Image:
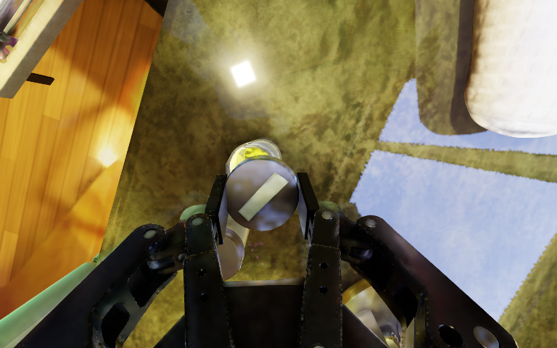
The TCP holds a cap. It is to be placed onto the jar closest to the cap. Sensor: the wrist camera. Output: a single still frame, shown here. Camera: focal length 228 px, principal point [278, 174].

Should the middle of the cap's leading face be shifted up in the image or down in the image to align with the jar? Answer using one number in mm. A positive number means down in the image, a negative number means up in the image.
-7.1
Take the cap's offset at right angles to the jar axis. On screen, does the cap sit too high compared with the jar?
No
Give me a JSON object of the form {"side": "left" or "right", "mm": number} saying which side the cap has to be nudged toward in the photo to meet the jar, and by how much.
{"side": "left", "mm": 11.2}
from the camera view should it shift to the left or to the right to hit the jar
to the left
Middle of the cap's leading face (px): [262, 190]
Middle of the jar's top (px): [250, 170]
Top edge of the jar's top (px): [250, 145]
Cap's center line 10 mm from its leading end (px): [262, 194]
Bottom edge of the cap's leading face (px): [263, 223]
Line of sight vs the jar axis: 12°
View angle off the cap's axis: 16°
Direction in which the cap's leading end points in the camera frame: [-0.03, -0.20, 0.98]
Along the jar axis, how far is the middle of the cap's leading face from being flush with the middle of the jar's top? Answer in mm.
Unclear from nearly end-on: probably 18 to 37 mm. A side view would settle it.
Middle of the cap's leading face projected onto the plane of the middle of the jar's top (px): [265, 179]
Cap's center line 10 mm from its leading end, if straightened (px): [261, 194]
